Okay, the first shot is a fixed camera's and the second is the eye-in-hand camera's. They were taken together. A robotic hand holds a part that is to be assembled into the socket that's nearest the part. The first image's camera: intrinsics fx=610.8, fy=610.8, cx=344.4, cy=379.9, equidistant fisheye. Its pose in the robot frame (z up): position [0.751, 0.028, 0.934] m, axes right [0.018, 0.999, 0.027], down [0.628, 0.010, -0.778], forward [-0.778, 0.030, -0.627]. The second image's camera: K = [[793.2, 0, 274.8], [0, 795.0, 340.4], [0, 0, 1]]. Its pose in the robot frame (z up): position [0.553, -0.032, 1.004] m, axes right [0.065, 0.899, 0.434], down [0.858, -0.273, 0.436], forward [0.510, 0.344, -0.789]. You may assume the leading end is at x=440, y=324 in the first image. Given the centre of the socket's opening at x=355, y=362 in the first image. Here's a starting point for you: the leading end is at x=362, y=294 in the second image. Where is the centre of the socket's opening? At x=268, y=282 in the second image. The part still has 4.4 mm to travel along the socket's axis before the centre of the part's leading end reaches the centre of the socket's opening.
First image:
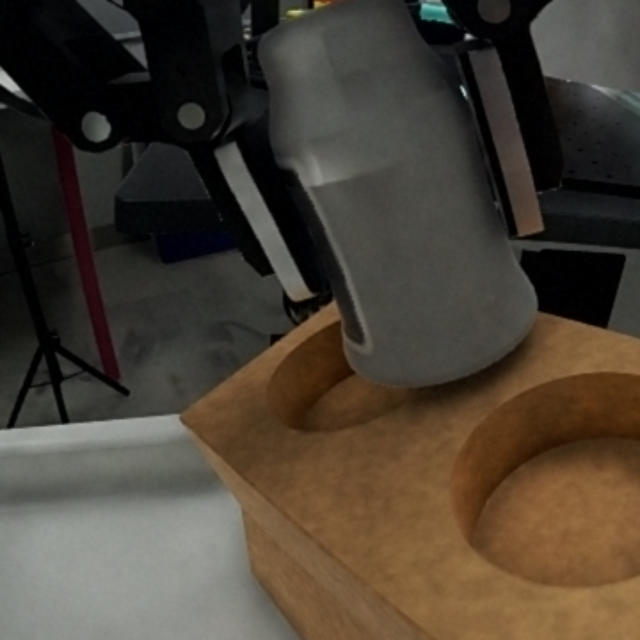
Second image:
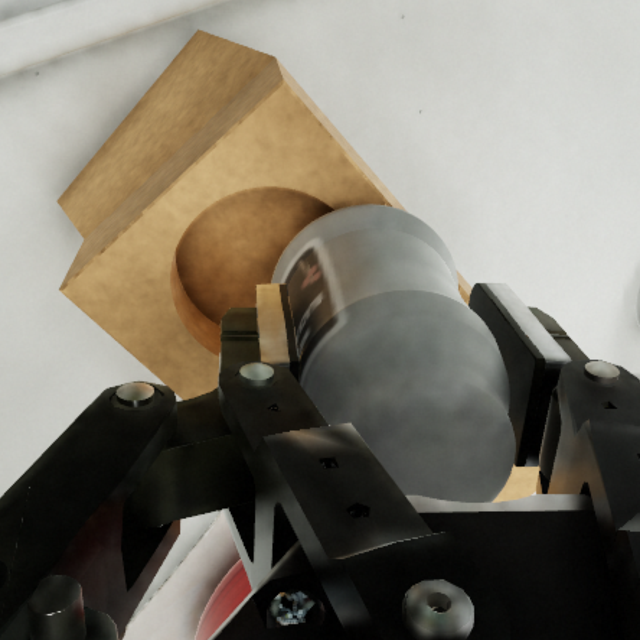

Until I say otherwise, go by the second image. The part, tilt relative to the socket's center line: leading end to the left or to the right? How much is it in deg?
left, 1 degree
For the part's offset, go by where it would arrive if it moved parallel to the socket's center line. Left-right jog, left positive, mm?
21.0 mm
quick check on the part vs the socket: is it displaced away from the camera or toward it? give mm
away from the camera, 6.5 mm
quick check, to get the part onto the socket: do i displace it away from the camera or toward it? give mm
toward the camera, 6.5 mm
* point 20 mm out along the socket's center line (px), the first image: x=322, y=291
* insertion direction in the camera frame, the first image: [0.36, 0.76, 0.54]
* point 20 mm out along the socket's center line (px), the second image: x=272, y=318
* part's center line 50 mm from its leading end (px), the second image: x=405, y=403
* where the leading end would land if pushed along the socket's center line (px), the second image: x=360, y=286
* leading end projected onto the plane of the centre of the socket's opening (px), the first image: x=446, y=340
